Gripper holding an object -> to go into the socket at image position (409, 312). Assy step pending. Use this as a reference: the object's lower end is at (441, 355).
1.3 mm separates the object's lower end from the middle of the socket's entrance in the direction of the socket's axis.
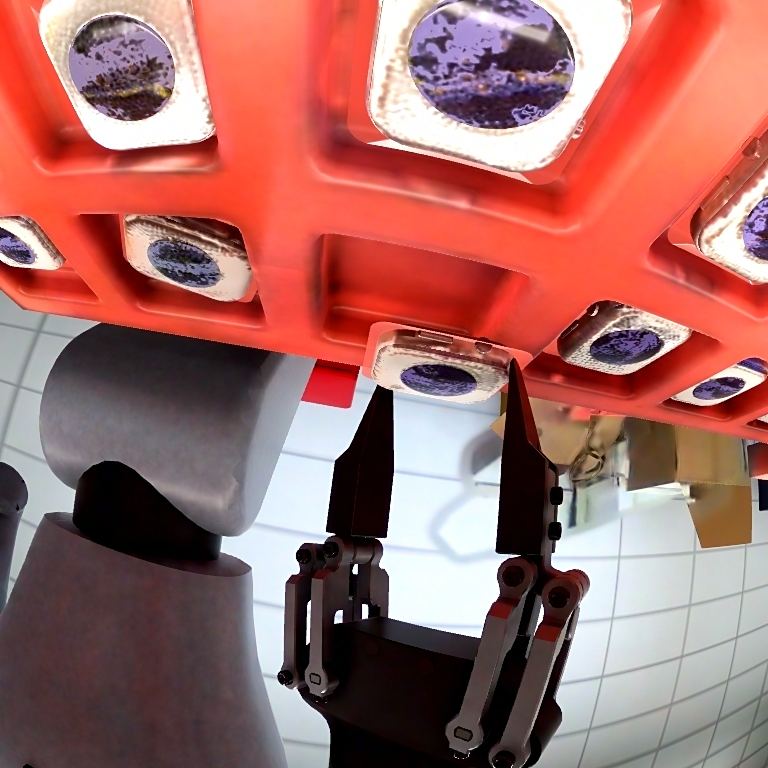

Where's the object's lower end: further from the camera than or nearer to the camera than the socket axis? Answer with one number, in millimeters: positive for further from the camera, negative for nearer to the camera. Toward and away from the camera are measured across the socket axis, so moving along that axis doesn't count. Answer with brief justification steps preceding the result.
Leading end at (441, 355), socket at (409, 312)
Gap along the axis ≈ 1.3 mm
Pushed straight in, it lands at (441, 352)
Its miss has a component of 36.1 px further from the camera
Scale that way ≈ 1.48 px/mm
Offset = 36.1 / 1.48 = 24.4 mm
Answer: 24.4
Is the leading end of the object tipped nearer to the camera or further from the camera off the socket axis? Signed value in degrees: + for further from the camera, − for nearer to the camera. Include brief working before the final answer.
If it were straight, the object would be seen about 65° from end-on
It's seen about 63° from end-on
Its tail end leans 65 - 63 = 2° nearer to the camera, so its leading end points further from the camera
Answer: 2
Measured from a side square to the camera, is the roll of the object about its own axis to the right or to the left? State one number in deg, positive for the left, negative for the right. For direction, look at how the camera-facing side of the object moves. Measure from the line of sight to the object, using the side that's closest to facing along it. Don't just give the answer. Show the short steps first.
Across its leading end, its midline runs from (377, 343) to (501, 368)
Square to the camera, that would run from (377, 349) to (505, 362)
So it's rolled about 12° to the right
Answer: -12
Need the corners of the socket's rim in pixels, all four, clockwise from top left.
(308, 231), (543, 278), (472, 366), (316, 338)
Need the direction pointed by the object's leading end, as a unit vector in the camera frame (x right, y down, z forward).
[0.15, -0.92, 0.37]
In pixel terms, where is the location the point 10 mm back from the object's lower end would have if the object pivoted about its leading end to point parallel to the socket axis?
(438, 382)
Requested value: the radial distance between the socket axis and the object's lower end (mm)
27.0 mm
